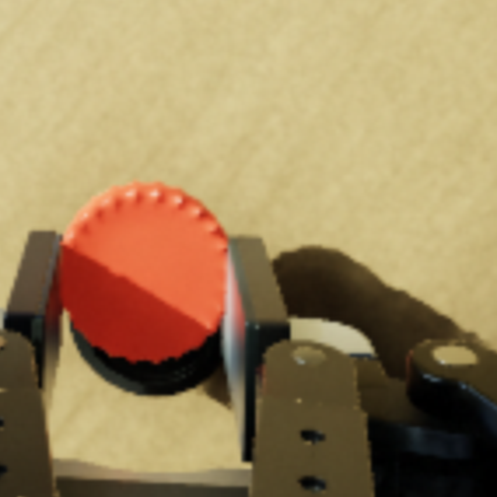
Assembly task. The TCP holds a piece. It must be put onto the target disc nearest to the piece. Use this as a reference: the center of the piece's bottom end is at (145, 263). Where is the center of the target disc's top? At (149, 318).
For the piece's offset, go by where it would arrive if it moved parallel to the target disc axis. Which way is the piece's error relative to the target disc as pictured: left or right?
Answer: Left

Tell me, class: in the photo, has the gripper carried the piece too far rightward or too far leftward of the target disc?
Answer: It has carried it too far leftward.

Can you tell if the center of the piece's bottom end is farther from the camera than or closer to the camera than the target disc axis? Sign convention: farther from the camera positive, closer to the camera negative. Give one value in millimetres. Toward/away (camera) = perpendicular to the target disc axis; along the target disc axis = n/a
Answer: -12.7

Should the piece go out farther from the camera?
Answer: Yes

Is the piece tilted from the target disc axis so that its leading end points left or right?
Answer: left
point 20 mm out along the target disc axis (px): (137, 370)
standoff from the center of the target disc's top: 5.7 mm
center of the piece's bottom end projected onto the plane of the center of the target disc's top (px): (149, 251)
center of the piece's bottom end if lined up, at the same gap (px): (146, 332)
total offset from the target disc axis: 13.1 mm
